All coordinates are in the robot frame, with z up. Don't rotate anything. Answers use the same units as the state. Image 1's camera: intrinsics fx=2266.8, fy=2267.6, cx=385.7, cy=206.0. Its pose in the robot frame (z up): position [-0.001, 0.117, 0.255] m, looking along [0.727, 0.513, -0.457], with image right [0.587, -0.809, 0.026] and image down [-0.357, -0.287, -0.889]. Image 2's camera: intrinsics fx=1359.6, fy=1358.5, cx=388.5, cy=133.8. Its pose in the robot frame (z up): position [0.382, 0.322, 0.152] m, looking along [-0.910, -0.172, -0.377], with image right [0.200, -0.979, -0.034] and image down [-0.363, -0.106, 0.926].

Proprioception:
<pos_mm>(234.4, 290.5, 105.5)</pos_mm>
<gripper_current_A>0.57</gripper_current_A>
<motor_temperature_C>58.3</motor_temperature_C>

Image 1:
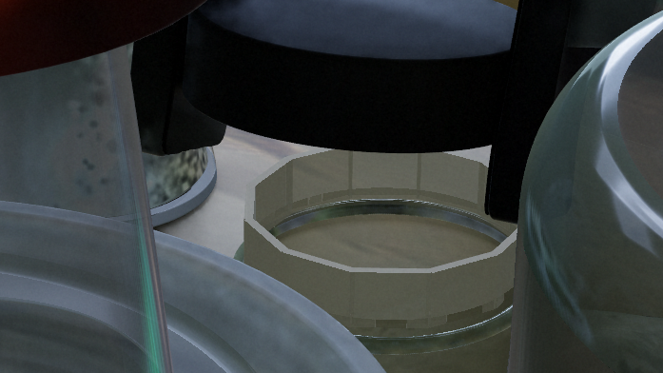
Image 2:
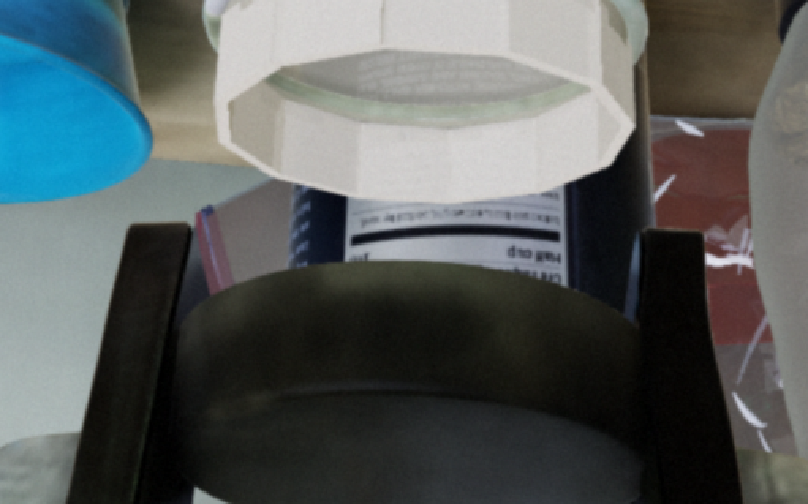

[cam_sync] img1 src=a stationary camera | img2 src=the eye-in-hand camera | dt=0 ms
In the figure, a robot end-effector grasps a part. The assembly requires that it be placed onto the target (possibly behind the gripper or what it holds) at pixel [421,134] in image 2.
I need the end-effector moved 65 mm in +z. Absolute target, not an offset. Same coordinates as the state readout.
(234.4, 290.5, 170.5)
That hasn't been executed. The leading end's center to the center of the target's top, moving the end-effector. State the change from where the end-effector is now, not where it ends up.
(11.3, 2.1, -21.5)
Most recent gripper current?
0.57 A
